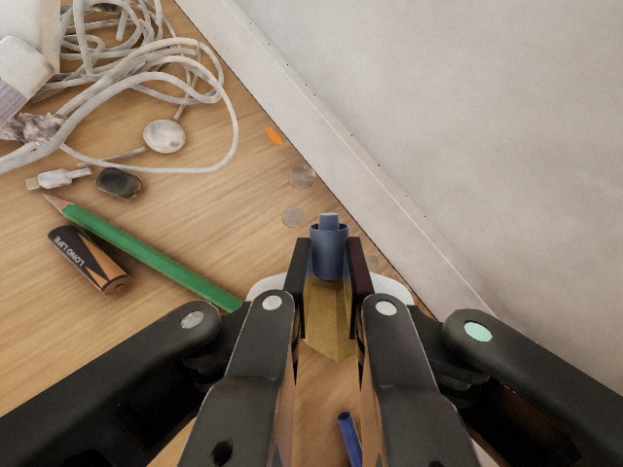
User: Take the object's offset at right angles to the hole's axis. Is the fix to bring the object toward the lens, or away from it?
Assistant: Away from the lens, 15.3 mm.

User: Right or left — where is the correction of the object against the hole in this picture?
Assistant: Right

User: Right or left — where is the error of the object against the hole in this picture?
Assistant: Left
